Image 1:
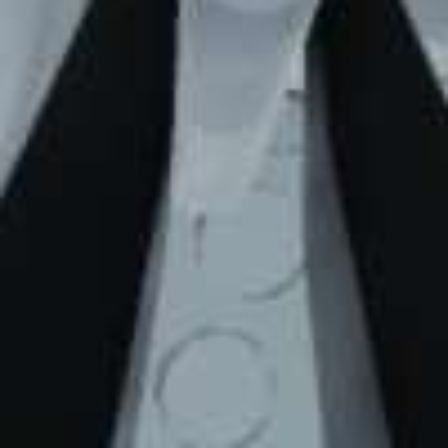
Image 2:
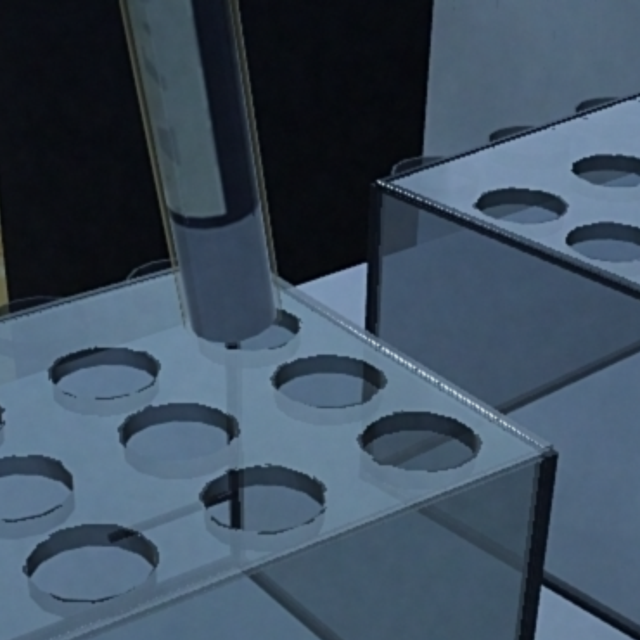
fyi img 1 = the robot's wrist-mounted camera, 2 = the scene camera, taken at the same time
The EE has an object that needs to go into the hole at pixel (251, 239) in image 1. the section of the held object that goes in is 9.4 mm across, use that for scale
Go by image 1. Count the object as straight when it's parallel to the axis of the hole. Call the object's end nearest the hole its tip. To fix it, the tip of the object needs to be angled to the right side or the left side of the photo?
It needs to be angled to the right side.
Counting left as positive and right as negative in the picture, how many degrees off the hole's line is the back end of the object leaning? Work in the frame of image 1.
-11°
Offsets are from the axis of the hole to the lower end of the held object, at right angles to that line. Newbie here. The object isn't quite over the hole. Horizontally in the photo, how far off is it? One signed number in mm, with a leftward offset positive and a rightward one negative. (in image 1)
+2.7 mm
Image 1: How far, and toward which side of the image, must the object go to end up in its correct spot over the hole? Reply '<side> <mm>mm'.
right 2.7mm
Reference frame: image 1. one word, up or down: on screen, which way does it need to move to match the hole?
down
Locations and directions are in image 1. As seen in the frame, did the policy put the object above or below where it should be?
Above
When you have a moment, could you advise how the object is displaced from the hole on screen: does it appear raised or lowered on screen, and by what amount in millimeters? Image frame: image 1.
Raised, 5.2 mm
